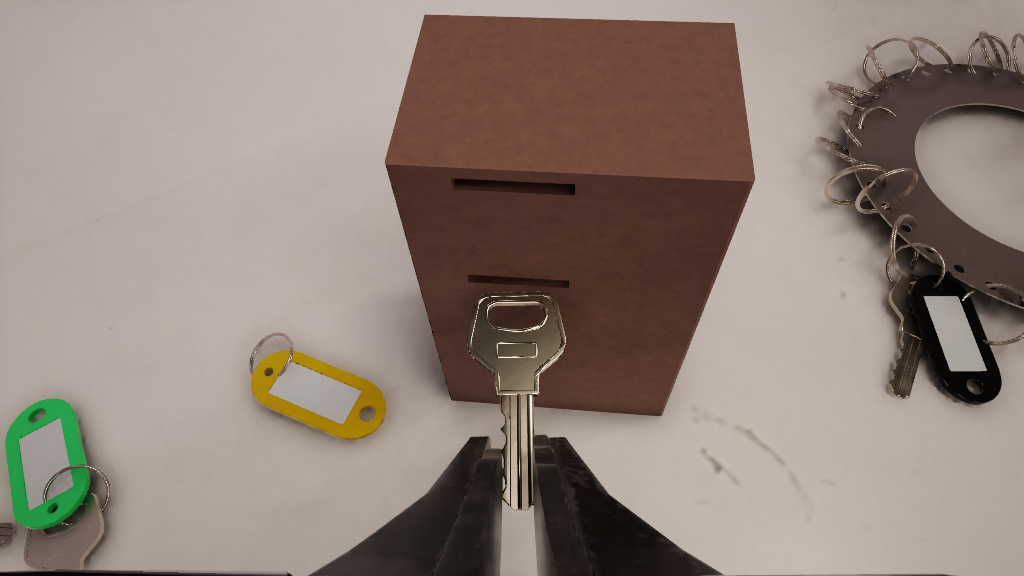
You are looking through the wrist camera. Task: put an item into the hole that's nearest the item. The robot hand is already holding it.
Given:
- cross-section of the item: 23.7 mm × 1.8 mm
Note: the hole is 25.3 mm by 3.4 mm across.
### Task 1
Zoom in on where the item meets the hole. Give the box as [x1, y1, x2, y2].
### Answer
[370, 240, 680, 550]
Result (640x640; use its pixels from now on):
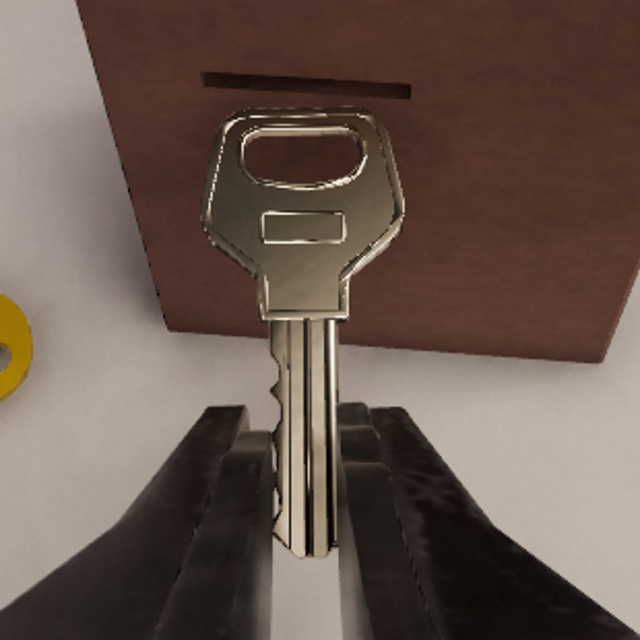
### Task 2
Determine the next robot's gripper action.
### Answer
Tilt the item's tail end 6.3 degrees left and 9.6 degrees towards the camera, pivoting on its leading end. Move the item 1.7 mm towards the camera. Then guide it straight in.
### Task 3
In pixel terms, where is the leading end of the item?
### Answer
(301, 110)
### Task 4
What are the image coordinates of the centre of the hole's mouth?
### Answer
(305, 85)
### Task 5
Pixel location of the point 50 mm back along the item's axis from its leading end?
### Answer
(305, 547)
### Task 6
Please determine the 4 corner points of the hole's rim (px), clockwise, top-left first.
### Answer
(199, 71), (411, 84), (410, 99), (202, 86)
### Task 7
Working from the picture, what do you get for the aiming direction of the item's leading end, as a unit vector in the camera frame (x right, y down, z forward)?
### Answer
[-0.01, -0.92, 0.39]
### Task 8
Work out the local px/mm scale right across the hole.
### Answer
8.4
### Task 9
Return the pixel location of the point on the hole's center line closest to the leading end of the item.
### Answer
(303, 102)
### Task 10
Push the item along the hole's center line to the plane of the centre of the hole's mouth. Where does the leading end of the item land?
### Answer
(303, 93)
